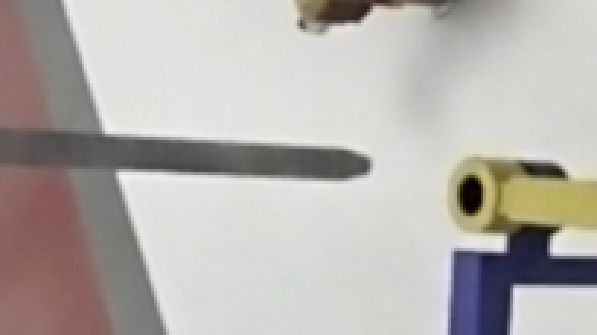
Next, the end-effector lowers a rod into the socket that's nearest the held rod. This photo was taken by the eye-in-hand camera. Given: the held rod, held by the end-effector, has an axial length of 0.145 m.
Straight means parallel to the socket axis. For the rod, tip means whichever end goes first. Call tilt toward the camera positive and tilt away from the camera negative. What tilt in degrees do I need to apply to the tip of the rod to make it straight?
-3.1°
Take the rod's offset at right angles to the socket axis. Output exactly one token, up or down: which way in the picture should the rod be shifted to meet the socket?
down
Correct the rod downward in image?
Yes
